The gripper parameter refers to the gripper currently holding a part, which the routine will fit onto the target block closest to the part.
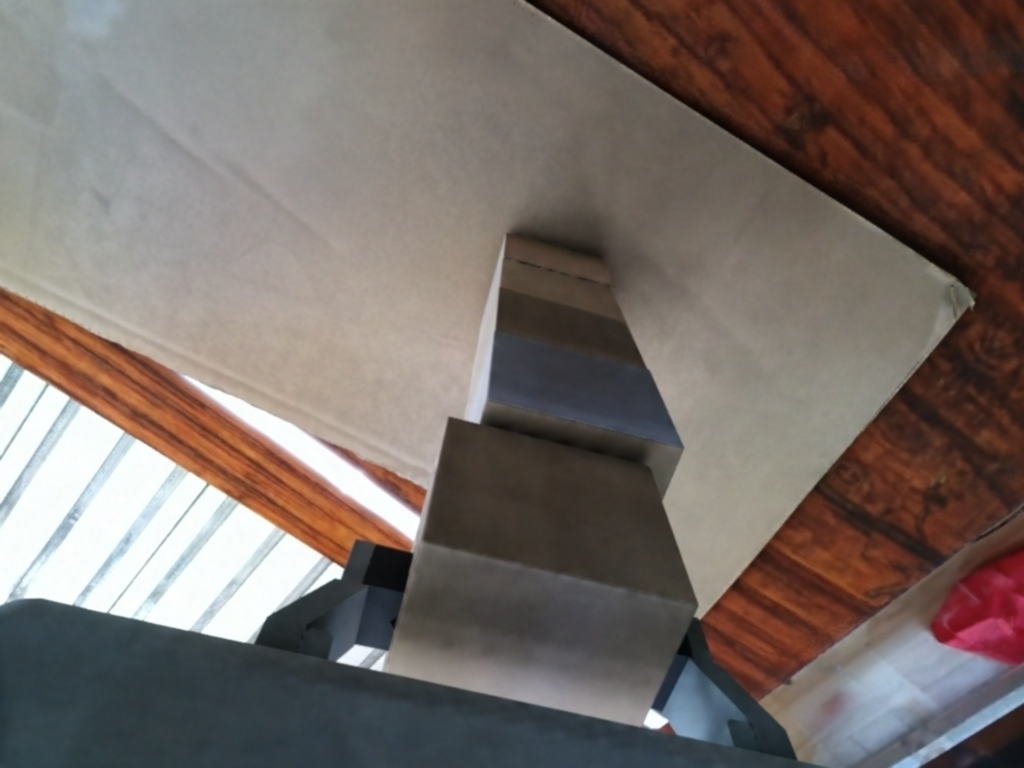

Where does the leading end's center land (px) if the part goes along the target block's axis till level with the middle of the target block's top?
[521, 522]
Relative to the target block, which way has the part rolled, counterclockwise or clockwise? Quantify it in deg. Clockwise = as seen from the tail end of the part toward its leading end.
clockwise, 1°
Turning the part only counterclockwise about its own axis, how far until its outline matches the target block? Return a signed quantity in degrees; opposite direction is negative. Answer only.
1
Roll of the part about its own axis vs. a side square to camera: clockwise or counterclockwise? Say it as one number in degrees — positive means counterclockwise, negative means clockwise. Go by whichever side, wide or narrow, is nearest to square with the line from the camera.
-17
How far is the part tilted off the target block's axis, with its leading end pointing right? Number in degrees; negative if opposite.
-1
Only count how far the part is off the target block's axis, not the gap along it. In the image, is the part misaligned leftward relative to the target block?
Yes
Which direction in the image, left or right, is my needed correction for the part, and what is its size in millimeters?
Right, 10.6 mm
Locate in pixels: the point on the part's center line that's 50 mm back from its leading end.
[523, 653]
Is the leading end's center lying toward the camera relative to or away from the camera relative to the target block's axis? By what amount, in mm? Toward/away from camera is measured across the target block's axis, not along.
away, 3.2 mm
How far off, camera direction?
3.2 mm too far from the camera.
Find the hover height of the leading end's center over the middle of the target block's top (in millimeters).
3.3 mm
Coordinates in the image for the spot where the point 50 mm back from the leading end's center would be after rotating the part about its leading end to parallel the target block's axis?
[521, 655]
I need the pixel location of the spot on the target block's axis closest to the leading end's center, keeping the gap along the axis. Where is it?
[556, 518]
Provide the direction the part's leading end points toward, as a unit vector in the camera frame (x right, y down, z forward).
[0.00, -0.38, 0.93]
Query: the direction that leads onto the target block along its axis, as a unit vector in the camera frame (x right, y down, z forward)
[0.01, -0.39, 0.92]
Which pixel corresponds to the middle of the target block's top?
[556, 512]
